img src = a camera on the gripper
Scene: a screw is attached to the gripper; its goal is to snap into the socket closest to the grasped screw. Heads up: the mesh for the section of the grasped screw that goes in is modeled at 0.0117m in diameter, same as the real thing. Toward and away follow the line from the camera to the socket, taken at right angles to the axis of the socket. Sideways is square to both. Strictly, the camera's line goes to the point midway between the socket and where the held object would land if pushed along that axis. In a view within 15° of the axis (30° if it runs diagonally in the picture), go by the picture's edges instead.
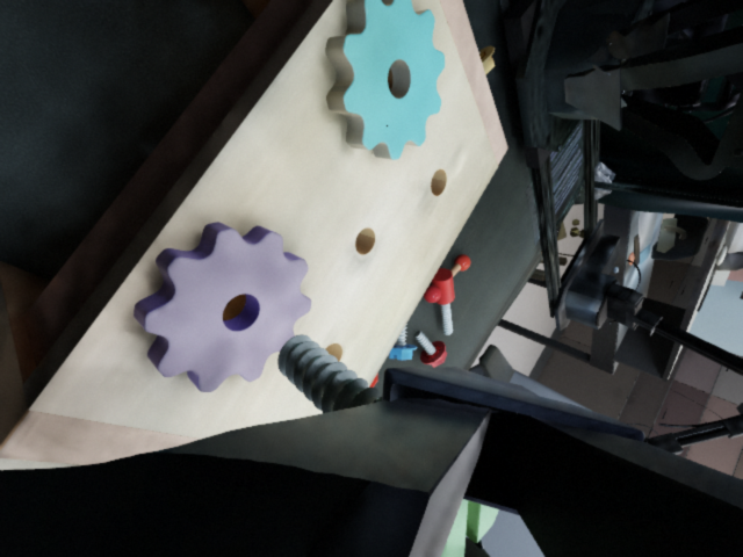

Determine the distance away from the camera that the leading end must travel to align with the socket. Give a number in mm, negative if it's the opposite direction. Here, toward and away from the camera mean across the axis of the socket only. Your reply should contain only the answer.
-3.1
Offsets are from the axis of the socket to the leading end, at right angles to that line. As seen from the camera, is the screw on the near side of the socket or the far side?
far
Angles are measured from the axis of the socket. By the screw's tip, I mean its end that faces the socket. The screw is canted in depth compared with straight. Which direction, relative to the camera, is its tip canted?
Away from the camera
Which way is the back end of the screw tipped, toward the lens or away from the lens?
Toward the lens
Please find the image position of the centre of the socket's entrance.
[242, 312]
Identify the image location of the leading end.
[294, 350]
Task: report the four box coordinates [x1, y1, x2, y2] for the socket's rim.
[222, 294, 259, 331]
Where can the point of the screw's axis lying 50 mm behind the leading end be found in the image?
[436, 472]
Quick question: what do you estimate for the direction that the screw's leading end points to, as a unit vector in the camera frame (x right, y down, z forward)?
[-0.65, -0.30, 0.70]
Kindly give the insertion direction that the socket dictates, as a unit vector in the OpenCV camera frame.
[-0.71, -0.31, 0.64]
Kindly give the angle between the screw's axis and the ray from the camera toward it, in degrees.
42°
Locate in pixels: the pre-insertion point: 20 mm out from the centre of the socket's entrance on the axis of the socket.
[278, 339]
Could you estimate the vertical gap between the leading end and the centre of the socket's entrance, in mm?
24.4 mm
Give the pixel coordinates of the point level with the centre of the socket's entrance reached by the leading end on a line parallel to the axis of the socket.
[249, 317]
